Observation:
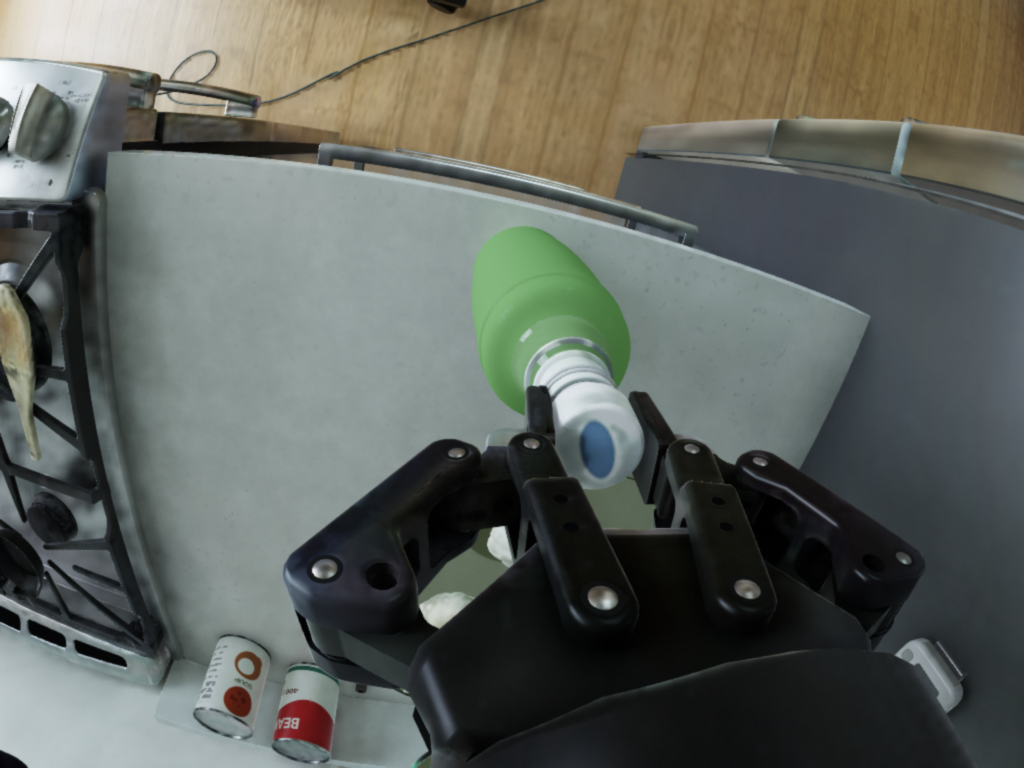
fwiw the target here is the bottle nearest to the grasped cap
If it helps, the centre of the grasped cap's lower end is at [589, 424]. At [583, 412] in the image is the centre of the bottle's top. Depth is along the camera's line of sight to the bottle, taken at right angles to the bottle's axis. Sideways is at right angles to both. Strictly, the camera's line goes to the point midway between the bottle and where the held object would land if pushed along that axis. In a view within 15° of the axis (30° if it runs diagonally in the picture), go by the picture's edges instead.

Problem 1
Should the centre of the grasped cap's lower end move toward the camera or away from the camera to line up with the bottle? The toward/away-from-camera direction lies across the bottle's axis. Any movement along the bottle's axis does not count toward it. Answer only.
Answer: Toward

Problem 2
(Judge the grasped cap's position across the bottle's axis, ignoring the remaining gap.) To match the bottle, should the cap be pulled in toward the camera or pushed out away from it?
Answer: Pulled in

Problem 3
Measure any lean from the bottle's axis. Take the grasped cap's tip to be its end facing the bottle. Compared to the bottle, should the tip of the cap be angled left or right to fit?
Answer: Left.

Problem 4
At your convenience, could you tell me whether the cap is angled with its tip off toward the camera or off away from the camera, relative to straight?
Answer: Away

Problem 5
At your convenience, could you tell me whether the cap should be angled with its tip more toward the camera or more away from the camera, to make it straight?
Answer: Toward

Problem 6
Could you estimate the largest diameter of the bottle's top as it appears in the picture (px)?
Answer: 78 px

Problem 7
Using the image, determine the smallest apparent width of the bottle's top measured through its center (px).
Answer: 66 px

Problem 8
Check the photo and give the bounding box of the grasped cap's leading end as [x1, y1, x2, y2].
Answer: [543, 382, 633, 463]

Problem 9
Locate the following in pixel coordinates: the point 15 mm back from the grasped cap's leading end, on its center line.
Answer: [596, 447]

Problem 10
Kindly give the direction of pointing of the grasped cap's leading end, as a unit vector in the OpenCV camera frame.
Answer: [-0.01, -0.39, 0.92]

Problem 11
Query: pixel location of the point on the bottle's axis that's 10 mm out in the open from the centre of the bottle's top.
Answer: [590, 427]

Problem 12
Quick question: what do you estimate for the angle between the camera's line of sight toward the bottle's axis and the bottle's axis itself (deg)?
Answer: 32°

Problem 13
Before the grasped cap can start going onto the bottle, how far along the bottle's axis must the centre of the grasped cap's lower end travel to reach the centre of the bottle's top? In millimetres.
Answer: 3.6 mm

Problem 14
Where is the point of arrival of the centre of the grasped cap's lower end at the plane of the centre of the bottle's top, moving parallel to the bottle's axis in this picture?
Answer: [587, 419]

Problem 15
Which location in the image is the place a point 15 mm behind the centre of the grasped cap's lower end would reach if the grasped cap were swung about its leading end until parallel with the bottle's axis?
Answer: [600, 449]
